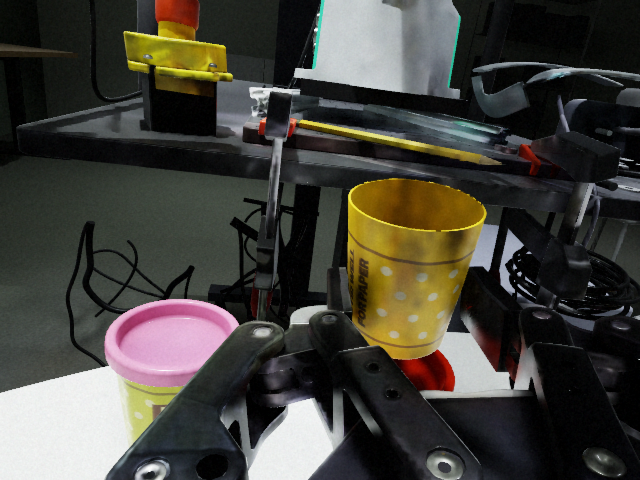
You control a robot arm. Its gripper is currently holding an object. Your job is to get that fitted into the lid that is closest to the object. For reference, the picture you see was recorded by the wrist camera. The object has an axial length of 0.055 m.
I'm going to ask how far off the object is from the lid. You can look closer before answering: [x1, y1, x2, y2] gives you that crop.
[170, 150, 500, 480]
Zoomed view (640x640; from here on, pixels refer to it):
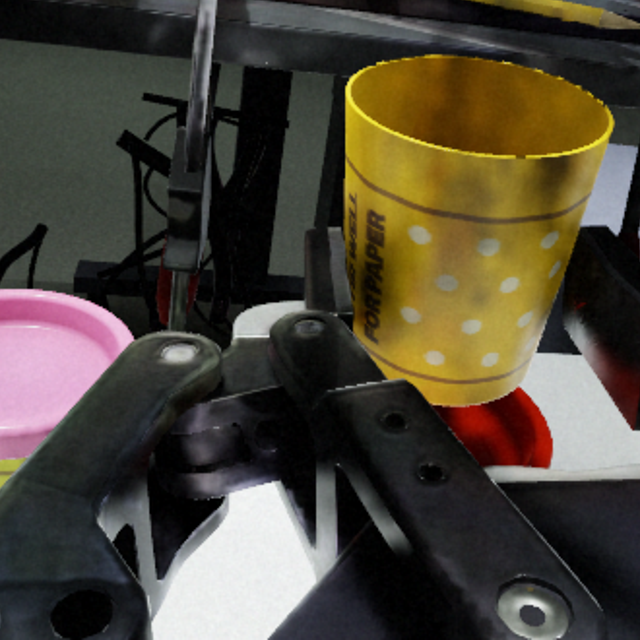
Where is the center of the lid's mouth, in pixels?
(426, 408)
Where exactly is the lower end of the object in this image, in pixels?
(436, 347)
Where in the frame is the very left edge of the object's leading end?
(348, 328)
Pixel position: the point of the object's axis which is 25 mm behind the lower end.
(453, 245)
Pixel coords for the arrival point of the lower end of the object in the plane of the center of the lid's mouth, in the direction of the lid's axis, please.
(427, 387)
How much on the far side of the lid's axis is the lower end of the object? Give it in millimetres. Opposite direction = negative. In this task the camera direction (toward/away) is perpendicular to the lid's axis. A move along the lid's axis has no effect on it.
+7.3
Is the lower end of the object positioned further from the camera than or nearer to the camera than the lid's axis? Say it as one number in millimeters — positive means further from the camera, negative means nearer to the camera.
+7.3
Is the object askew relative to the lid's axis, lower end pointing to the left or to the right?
right
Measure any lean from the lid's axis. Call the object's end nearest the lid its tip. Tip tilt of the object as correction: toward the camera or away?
As correction, the tip should be tilted 6.9° toward the camera.
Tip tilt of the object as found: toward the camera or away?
As found, the tip is tilted 6.9° away from the camera.
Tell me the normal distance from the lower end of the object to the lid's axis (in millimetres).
7.4
